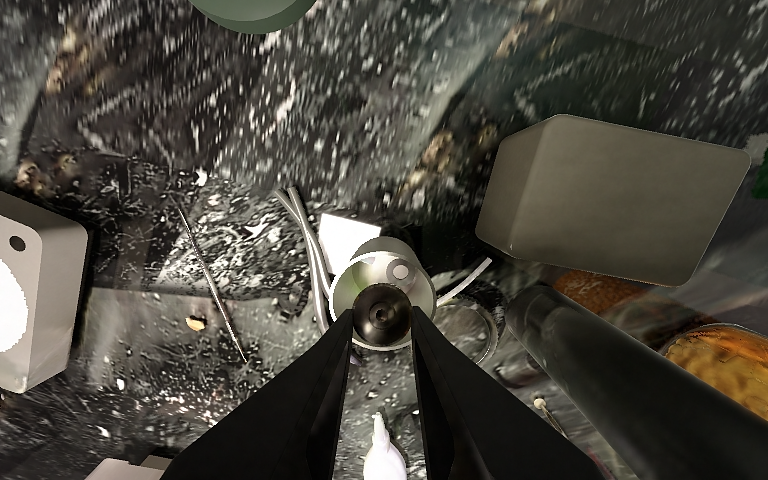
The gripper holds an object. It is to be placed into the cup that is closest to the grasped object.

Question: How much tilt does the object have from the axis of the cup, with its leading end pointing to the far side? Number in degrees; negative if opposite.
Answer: 19
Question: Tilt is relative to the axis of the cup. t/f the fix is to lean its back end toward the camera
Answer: false
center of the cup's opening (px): [382, 303]
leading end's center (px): [382, 312]
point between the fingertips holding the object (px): [382, 317]
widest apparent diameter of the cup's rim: 101 px
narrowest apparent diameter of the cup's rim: 92 px
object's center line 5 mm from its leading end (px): [382, 314]
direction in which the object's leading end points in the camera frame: [0.00, 0.12, 0.99]
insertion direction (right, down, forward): [0.02, -0.22, 0.98]
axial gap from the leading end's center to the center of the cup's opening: 9 mm
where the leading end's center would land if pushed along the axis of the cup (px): [382, 304]
